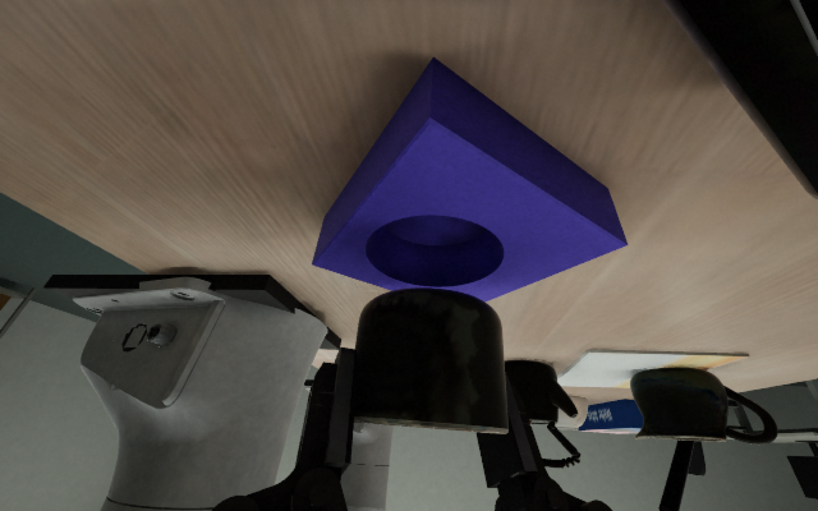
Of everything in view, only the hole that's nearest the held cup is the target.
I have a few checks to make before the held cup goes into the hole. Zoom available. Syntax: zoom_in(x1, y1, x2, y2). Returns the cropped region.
zoom_in(300, 120, 690, 510)
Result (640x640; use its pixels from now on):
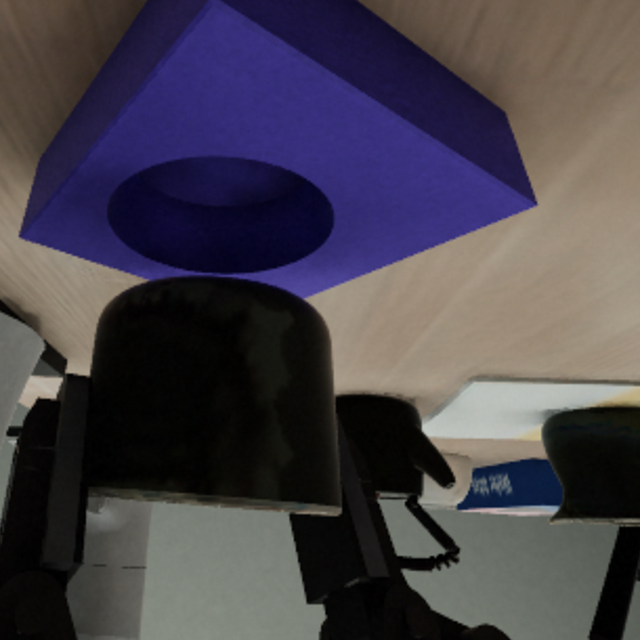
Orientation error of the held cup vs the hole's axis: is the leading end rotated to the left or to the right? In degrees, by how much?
0°
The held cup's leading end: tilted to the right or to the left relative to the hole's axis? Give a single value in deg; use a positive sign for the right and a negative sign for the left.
0
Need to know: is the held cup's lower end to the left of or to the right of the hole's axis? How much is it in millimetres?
Left, 0.6 mm
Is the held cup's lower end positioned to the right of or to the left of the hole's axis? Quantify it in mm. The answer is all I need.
Left, 0.6 mm
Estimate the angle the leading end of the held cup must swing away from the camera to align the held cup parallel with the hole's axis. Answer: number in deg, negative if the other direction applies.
+2
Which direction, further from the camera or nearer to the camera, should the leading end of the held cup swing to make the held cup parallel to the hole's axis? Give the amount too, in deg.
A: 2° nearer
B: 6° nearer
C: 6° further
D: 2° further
D
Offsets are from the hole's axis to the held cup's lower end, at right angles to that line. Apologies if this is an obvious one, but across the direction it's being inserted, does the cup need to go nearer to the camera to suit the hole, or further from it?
nearer
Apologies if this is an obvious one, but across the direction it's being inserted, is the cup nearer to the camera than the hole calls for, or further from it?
further
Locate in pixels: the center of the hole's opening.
(218, 226)
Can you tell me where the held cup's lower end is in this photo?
(213, 311)
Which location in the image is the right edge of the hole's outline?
(332, 230)
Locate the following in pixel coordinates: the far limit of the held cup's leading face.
(212, 340)
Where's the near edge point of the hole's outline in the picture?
(221, 155)
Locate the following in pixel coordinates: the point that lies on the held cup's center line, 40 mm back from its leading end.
(206, 485)
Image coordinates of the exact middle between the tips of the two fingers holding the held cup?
(196, 420)
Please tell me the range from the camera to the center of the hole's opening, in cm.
14.0 cm
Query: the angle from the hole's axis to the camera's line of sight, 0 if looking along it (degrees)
59°
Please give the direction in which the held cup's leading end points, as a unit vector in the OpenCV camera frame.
[0.07, -0.87, 0.48]
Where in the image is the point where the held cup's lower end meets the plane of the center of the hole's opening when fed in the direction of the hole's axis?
(216, 233)
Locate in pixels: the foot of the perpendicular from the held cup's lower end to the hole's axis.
(215, 305)
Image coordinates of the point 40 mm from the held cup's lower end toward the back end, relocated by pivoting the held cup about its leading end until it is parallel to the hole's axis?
(206, 484)
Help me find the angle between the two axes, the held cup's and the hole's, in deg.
2°
